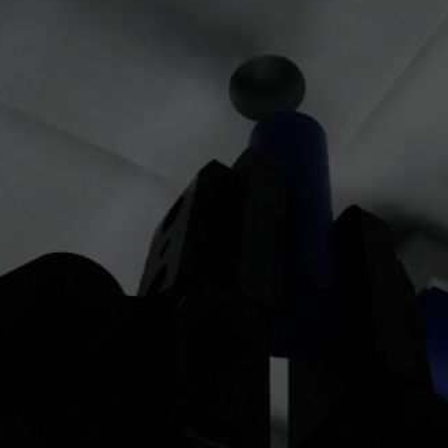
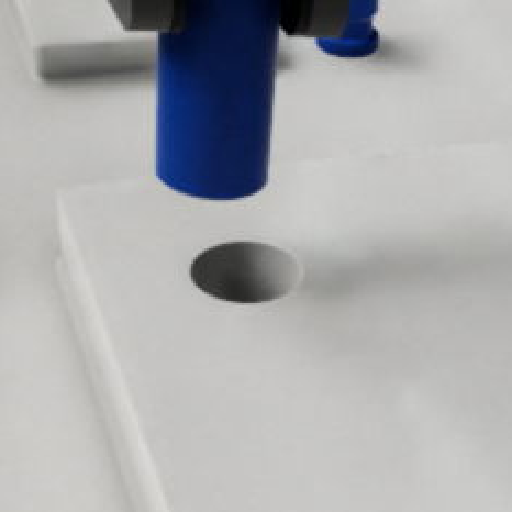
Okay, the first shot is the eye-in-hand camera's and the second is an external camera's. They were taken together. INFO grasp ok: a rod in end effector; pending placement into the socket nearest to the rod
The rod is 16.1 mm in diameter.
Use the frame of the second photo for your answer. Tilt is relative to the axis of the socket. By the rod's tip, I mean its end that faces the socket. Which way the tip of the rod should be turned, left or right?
It should be turned to the right.

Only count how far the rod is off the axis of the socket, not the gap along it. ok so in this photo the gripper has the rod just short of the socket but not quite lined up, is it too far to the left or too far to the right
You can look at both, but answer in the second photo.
too far to the left

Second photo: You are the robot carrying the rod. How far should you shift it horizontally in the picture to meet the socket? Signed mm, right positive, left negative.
+4.8 mm

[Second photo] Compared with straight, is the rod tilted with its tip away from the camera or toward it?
It's tilted with its tip toward the camera.

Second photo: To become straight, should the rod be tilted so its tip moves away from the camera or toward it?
It should be tilted so its tip moves away from the camera.
